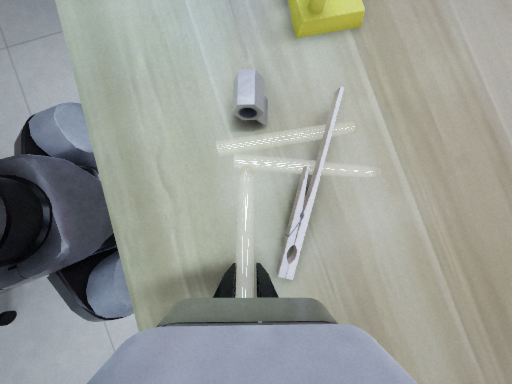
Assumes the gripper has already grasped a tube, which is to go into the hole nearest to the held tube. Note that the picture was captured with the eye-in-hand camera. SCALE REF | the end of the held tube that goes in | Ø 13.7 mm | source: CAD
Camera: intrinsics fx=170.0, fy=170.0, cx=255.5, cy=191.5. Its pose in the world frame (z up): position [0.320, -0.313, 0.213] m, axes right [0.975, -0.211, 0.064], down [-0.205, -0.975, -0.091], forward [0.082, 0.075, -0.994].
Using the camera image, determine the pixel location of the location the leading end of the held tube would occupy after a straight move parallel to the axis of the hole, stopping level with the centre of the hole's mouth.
(248, 114)
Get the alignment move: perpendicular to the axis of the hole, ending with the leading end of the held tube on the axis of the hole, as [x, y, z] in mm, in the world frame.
[-0.4, 0.1, 2.2]
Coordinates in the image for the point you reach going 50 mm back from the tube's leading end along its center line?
(245, 222)
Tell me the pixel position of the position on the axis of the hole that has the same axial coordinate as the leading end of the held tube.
(246, 165)
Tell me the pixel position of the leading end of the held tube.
(246, 165)
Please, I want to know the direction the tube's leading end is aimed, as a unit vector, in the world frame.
[0.23, 0.97, -0.10]
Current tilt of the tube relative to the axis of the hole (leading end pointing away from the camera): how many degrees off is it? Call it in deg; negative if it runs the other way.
5.8
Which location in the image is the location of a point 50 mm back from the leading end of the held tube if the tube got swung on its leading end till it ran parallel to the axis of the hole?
(245, 222)
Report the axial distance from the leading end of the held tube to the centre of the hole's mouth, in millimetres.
48.3 mm
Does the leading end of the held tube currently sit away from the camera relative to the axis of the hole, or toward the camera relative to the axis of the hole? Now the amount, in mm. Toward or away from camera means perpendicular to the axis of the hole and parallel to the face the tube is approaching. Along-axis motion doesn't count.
Away, 2.2 mm
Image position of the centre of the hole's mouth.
(247, 113)
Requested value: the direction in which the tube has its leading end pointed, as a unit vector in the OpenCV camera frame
[0.01, -0.98, 0.19]
